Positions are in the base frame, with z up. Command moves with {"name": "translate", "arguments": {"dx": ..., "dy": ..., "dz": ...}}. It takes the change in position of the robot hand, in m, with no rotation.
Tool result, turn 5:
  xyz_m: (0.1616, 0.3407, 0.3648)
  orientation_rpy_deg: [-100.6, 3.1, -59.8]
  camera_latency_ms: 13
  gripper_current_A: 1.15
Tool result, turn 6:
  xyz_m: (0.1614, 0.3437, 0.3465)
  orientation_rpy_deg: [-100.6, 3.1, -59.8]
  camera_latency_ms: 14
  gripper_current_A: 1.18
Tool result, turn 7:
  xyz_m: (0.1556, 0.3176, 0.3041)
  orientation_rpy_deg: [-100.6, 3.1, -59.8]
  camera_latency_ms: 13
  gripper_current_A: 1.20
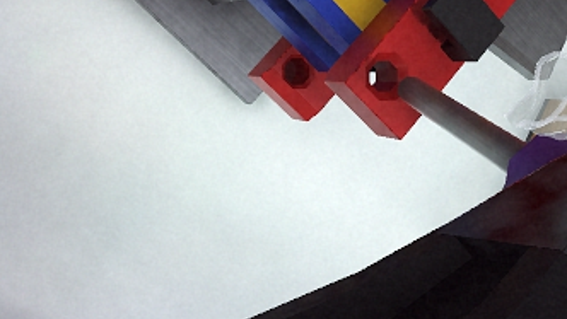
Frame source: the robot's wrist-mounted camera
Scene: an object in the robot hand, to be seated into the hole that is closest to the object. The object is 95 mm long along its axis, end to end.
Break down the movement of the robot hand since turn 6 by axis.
(-0.0058, -0.0261, -0.0424)

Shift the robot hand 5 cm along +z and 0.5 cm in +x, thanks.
{"name": "translate", "arguments": {"dx": 0.0050, "dy": 0.0000, "dz": 0.0500}}

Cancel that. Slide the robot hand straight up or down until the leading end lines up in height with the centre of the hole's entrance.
{"name": "translate", "arguments": {"dx": 0.0000, "dy": 0.0000, "dz": -0.0006}}

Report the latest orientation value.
[-100.6, 3.1, -59.8]
